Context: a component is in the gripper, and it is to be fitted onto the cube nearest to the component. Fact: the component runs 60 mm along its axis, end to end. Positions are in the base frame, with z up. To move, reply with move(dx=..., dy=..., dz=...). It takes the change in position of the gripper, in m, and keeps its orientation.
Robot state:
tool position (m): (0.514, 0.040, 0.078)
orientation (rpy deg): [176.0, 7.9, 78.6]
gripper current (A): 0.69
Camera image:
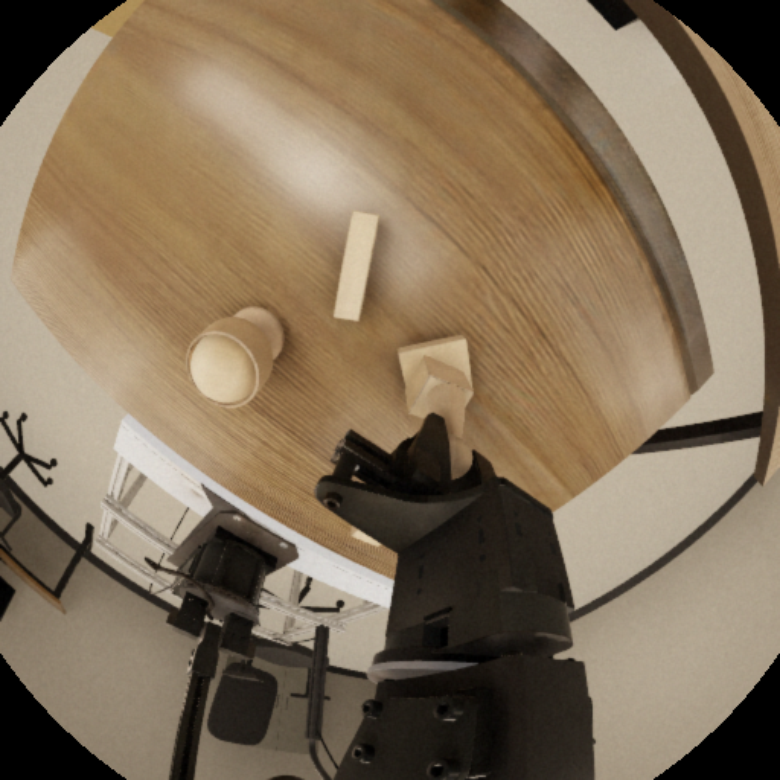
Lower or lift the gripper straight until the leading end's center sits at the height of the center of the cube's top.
move(dx=0.000, dy=0.000, dz=-0.002)
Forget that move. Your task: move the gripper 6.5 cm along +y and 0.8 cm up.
move(dx=0.000, dy=0.065, dz=0.008)
